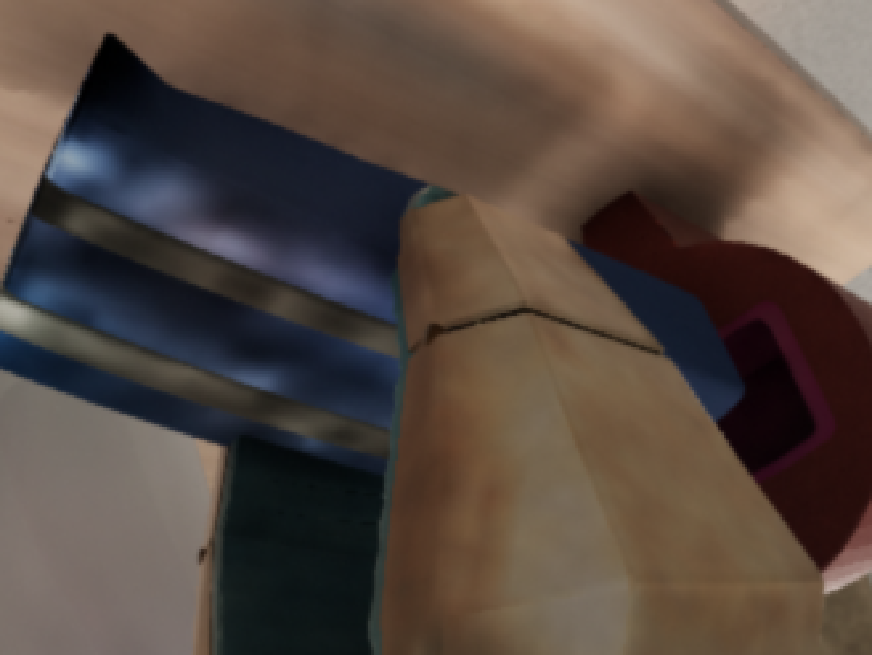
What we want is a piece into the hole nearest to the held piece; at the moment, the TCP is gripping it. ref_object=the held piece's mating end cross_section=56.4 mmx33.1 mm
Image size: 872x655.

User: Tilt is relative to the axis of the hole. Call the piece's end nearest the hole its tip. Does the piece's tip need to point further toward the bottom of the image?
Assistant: No

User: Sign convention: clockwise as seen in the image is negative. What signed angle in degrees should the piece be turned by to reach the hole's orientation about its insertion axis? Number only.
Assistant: -9

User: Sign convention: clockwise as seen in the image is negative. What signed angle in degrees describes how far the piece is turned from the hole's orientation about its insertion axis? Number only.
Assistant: 9

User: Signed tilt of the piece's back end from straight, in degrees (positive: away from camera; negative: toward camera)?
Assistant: +14°

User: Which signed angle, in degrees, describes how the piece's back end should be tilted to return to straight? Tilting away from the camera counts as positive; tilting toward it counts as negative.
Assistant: -14°
